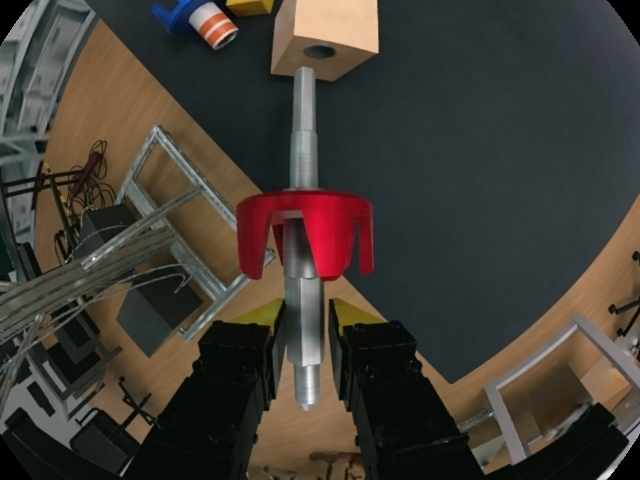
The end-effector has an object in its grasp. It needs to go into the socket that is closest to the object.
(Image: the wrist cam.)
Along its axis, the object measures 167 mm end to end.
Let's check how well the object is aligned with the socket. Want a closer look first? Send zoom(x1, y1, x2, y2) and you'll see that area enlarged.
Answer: zoom(230, 30, 360, 160)
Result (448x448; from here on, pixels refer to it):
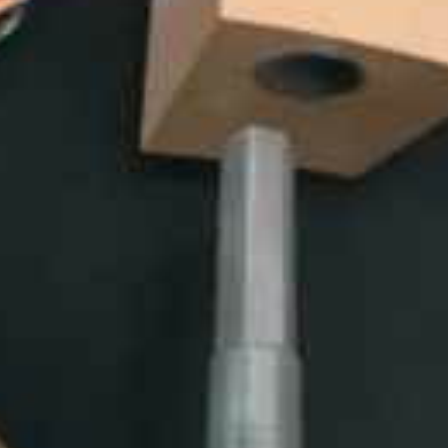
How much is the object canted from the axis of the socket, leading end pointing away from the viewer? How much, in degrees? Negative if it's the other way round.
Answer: +17
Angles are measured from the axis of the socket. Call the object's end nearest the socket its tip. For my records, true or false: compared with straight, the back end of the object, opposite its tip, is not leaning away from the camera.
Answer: True
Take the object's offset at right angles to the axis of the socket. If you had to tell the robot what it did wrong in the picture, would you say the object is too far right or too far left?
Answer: I'd say it's too far left.
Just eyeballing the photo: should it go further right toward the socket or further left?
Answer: It should go further right.
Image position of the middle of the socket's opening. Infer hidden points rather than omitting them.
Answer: (310, 76)
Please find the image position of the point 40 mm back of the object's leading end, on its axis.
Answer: (255, 377)
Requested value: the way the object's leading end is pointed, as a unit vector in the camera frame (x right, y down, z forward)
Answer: [-0.01, -1.00, 0.02]
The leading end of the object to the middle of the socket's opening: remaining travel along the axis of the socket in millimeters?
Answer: 11.9 mm
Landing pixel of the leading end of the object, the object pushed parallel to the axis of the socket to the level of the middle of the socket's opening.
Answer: (261, 76)
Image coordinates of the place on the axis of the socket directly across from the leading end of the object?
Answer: (307, 144)
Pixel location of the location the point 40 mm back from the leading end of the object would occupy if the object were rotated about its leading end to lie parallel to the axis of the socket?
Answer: (248, 398)
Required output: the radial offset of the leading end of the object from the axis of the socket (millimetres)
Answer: 7.3 mm
